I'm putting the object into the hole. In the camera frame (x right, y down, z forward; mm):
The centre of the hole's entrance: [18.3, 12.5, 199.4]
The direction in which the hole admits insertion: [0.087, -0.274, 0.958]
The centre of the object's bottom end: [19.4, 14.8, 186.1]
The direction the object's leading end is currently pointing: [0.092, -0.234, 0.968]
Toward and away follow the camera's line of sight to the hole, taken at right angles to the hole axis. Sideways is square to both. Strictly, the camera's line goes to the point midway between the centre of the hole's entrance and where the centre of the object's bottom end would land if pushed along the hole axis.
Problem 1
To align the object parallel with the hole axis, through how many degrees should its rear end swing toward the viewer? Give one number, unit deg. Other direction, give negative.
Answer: -2

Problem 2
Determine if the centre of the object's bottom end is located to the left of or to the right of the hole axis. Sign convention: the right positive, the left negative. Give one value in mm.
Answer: 2.4

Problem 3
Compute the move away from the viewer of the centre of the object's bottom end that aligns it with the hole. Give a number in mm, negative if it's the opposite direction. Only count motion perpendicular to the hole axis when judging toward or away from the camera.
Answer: 1.3
